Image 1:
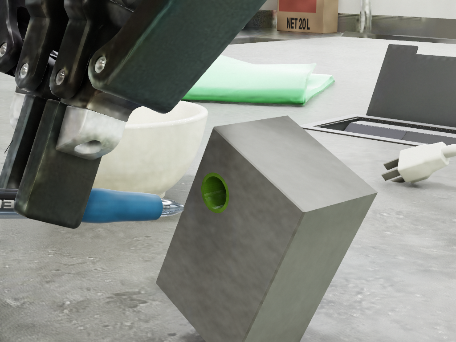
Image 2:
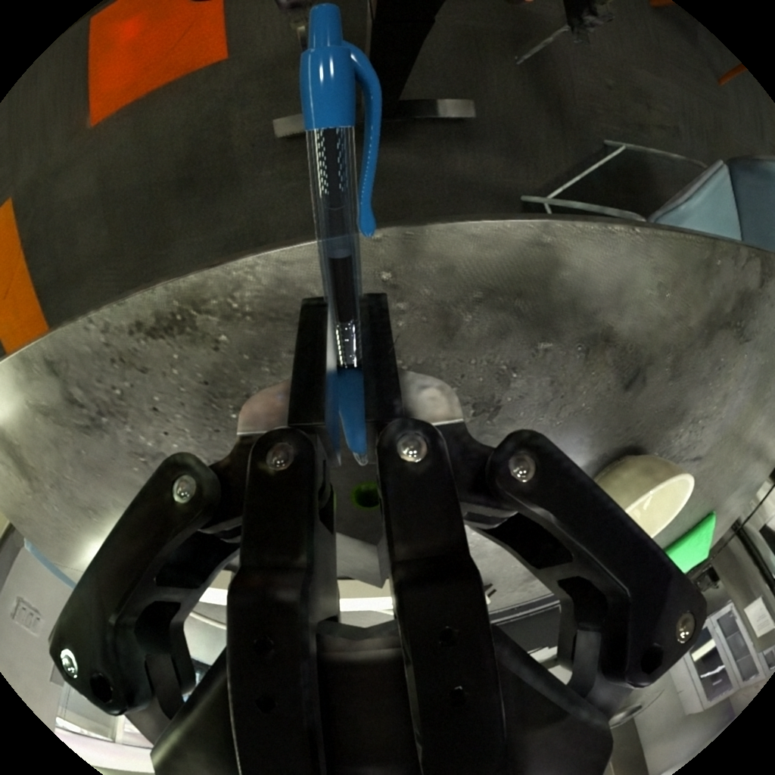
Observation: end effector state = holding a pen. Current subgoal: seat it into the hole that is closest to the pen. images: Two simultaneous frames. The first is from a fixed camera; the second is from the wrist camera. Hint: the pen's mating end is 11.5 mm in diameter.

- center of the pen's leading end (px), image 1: (181, 207)
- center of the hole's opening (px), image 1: (214, 192)
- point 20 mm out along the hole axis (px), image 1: (175, 201)
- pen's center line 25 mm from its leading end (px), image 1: (128, 206)
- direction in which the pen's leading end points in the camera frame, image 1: [0.72, 0.05, 0.70]
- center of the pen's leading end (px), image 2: (363, 463)
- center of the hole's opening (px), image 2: (369, 495)
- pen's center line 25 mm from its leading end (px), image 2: (358, 422)
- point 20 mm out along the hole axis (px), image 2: (365, 463)
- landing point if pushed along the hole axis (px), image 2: (367, 491)
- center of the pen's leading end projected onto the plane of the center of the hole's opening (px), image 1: (216, 199)
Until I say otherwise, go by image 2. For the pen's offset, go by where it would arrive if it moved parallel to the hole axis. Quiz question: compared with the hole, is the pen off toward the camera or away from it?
Away from it
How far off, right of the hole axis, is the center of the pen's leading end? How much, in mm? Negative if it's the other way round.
-1
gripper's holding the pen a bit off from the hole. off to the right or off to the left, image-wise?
to the left
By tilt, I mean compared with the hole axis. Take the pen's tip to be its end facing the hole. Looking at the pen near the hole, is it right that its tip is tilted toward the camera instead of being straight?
No
